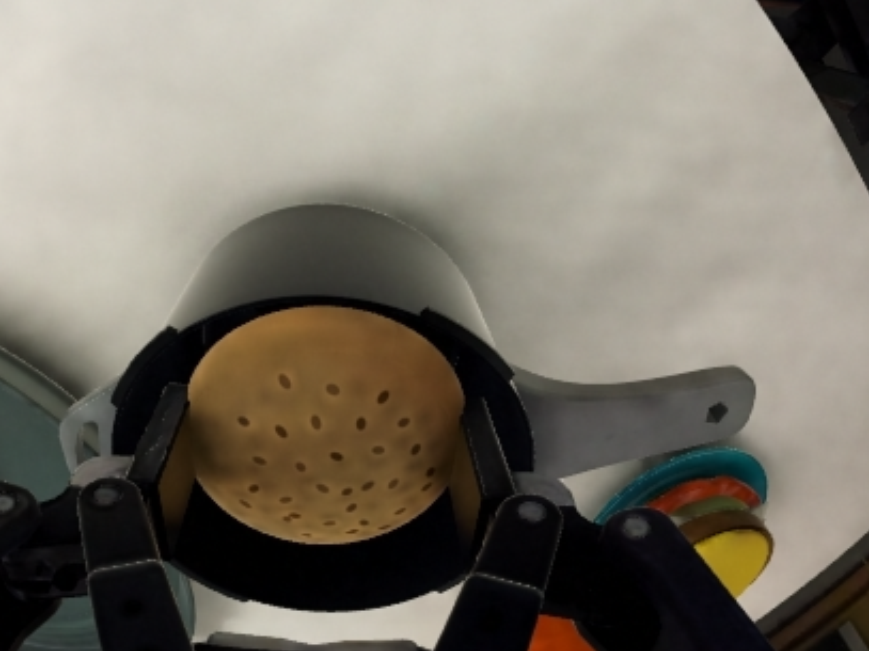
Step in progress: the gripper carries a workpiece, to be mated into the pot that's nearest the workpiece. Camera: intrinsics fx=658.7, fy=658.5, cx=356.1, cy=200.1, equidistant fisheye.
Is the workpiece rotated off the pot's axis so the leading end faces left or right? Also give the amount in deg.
Right, 1°

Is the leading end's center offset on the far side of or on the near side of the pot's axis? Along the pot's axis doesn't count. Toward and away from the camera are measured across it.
Near side

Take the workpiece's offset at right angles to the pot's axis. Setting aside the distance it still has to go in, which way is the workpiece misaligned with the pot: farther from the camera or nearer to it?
Nearer

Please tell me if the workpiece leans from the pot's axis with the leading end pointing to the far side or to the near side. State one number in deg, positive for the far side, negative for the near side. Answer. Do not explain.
-5
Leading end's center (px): [324, 423]
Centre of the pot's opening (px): [320, 486]
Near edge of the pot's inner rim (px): [332, 301]
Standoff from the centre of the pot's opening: 4 mm
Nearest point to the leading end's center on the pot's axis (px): [320, 496]
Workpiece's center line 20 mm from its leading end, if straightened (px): [320, 478]
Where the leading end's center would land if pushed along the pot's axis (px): [324, 412]
